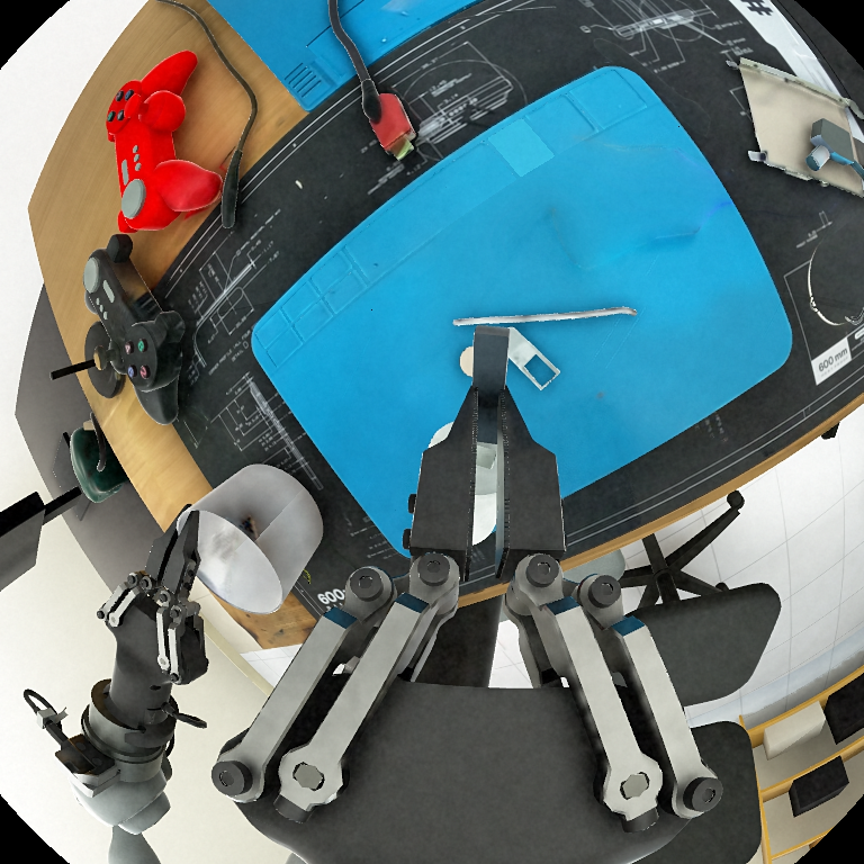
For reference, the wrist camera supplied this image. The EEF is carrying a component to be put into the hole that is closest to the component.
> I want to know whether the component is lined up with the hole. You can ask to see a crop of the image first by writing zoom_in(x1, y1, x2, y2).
zoom_in(390, 330, 550, 490)
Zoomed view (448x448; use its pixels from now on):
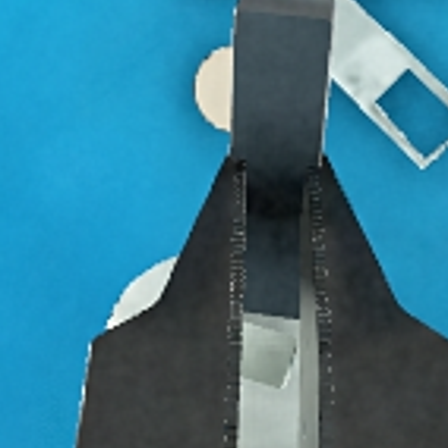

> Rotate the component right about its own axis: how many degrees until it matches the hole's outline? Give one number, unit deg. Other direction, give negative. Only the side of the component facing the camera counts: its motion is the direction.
-4

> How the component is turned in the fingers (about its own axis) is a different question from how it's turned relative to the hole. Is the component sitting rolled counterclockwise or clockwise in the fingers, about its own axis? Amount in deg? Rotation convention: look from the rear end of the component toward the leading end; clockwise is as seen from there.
8° clockwise

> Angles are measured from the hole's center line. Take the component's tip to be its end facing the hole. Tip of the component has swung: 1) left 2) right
2

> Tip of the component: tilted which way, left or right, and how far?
7° to the right

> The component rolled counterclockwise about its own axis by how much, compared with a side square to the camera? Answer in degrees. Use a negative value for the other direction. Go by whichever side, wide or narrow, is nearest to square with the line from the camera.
-6

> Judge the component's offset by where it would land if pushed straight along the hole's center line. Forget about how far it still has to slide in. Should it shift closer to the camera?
Yes

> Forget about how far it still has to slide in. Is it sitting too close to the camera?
No

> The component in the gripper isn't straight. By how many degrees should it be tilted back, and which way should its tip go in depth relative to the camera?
3°, tip toward the camera
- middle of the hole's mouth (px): [238, 347]
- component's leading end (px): [265, 303]
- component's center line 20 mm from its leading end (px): [272, 201]
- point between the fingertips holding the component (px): [274, 151]
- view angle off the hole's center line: 37°
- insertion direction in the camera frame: [-0.07, 0.63, 0.78]
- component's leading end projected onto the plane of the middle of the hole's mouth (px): [257, 330]
